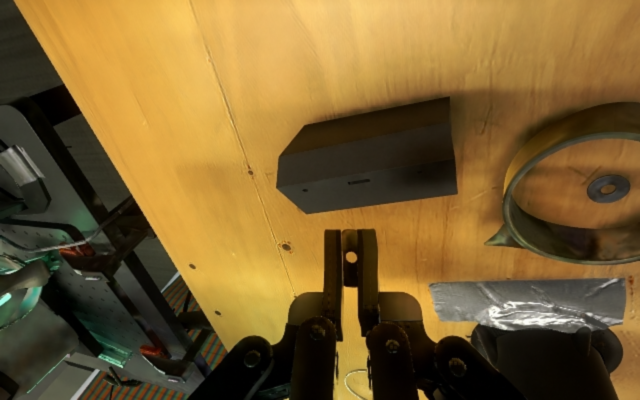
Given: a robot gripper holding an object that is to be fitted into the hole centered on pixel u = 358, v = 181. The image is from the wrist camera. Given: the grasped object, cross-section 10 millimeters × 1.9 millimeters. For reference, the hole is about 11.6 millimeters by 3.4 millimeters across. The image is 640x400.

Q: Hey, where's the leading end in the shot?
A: (351, 229)

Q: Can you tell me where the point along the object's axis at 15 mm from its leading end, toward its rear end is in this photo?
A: (351, 261)

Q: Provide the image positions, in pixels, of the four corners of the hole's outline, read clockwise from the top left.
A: (347, 182), (369, 178), (370, 181), (349, 185)

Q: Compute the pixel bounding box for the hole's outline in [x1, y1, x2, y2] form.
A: [347, 178, 370, 185]

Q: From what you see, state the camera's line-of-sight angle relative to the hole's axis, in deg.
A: 63

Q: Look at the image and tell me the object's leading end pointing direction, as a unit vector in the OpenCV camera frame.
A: [0.04, -0.86, 0.51]

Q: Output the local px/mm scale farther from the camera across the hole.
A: 0.9

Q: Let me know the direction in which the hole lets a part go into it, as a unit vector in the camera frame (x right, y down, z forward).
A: [0.02, -0.91, 0.41]

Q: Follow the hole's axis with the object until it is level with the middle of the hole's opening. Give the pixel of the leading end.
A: (350, 169)

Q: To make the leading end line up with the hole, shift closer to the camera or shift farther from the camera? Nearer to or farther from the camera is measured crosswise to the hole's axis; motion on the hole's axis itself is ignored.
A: Farther

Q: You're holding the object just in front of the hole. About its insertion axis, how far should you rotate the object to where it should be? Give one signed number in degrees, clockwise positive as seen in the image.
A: -27°

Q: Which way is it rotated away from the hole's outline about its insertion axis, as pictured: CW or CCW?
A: CW

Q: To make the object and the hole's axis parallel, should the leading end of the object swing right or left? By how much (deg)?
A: 0 degrees
